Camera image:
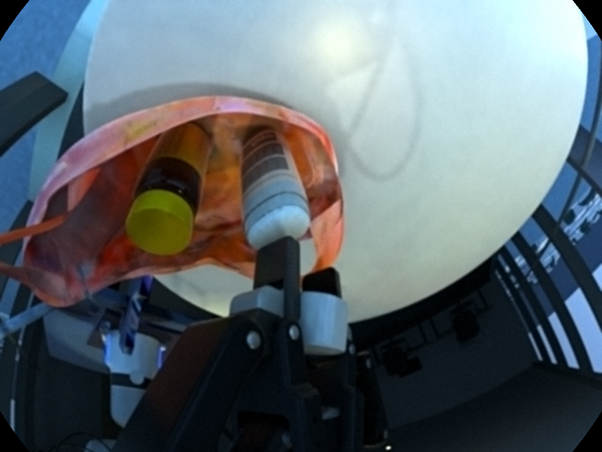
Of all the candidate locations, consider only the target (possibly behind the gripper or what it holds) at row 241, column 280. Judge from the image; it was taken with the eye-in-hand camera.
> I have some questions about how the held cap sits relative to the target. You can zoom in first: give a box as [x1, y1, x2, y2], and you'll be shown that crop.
[220, 200, 400, 380]
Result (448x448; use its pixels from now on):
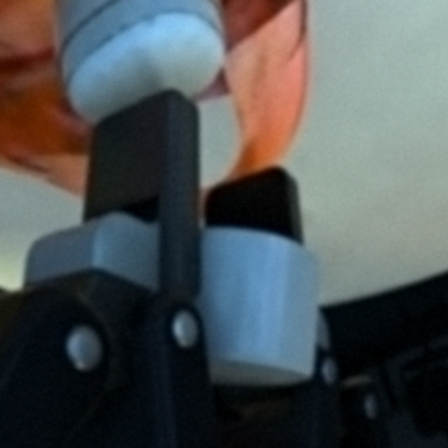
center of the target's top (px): [150, 102]
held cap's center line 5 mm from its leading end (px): [199, 287]
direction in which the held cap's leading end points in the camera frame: [0.13, -0.80, 0.58]
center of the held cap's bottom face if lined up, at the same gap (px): [184, 268]
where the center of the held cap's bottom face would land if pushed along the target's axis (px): [165, 95]
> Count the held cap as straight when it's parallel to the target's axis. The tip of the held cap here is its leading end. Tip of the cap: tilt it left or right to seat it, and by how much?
Left by 19°
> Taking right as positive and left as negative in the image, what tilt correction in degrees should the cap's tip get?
-19°
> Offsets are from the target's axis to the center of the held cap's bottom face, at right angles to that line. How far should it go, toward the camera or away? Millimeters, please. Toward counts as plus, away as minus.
-1.3 mm
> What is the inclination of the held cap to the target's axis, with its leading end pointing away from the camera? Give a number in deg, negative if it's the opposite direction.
-6
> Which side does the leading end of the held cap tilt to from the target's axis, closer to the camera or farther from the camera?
closer
